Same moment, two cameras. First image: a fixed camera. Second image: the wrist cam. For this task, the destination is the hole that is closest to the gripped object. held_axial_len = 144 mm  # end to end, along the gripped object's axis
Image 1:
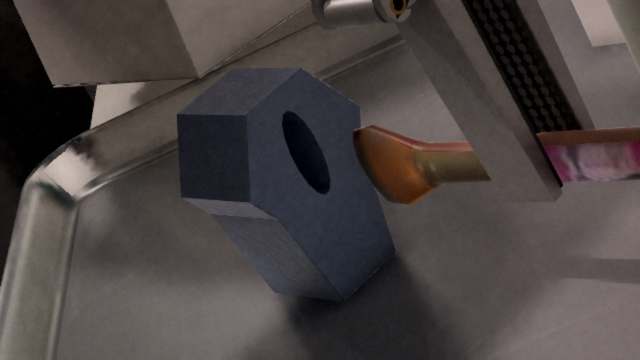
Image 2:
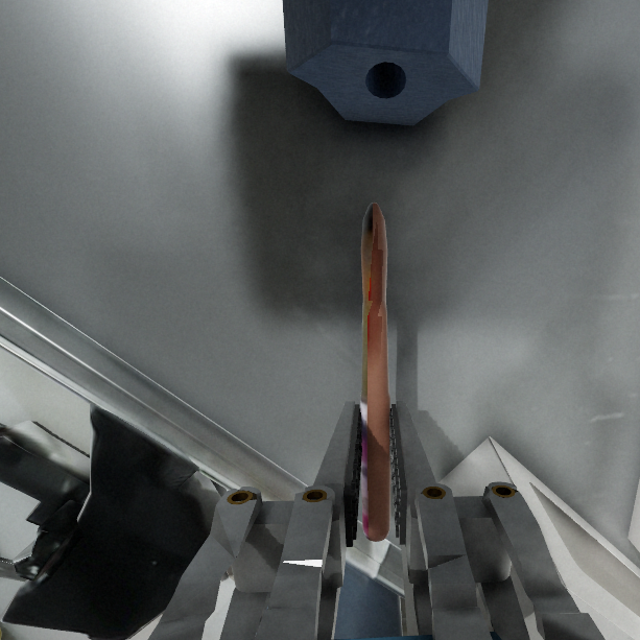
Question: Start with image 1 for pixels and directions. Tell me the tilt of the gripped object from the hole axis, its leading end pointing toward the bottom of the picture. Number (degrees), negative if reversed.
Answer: +4
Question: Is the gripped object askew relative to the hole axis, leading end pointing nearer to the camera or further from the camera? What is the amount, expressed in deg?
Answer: 1° further
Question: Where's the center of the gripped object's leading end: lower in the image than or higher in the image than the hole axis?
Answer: lower
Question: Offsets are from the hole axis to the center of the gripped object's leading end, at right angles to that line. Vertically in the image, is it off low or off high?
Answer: Low
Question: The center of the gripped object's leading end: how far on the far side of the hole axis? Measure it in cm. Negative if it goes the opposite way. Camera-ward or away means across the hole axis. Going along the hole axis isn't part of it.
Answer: -0.14
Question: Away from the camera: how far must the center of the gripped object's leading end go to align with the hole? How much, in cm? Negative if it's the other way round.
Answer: +0.14
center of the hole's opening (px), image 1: (306, 153)
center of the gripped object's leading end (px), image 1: (365, 166)
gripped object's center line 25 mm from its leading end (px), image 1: (413, 164)
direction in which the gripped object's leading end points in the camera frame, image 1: [-0.61, 0.03, 0.79]
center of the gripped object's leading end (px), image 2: (373, 205)
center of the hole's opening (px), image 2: (385, 82)
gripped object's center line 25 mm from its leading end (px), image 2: (374, 279)
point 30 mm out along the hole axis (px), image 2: (383, 192)
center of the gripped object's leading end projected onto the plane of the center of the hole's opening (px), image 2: (374, 83)
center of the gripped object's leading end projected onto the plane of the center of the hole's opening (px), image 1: (302, 164)
